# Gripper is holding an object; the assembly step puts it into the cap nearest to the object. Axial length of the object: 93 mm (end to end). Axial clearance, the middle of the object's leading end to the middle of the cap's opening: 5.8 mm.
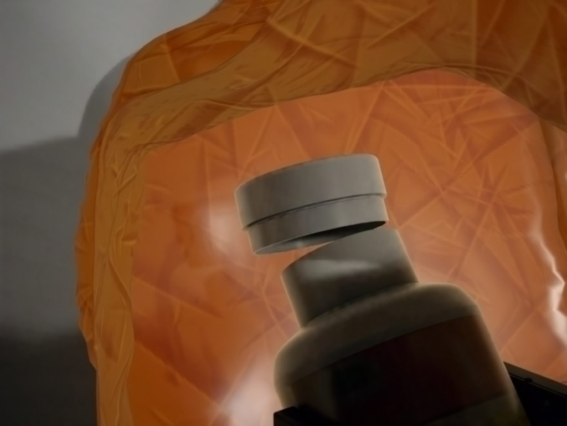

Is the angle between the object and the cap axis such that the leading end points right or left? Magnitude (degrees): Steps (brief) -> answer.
Leading end at (339, 255)
30 mm back along its center line: (382, 364)
If it were straight, that would be at (367, 369)
The difference has a component of 16.2 px right
At about 3.97 px/mm, that's 16.2 / 3.97 = 4.1 mm
Its tail end leans asin(4.1 / 30) = 8° that way, so its leading end points left
Answer: Left, 8 degrees
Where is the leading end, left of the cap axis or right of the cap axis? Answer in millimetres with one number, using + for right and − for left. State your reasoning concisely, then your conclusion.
Leading end at (339, 255), cap at (320, 238)
Gap along the axis ≈ 5.8 mm
Pushed straight in, it lands at (334, 233)
Its miss has a component of 14.3 px right
Scale that way ≈ 3.81 px/mm
Offset = 14.3 / 3.81 = 3.8 mm
Answer: +3.8
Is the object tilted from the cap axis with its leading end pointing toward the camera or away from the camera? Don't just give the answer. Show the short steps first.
If it were straight, the object would be seen about 86° from end-on
It's seen about 77° from end-on
Its tail end leans 86 - 77 = 9° toward the camera, so its leading end points away from the camera
Answer: Away
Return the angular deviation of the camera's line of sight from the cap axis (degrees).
85 degrees
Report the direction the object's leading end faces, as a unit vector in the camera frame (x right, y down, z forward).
[-0.34, -0.89, 0.30]
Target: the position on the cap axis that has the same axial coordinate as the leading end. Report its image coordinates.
(325, 259)
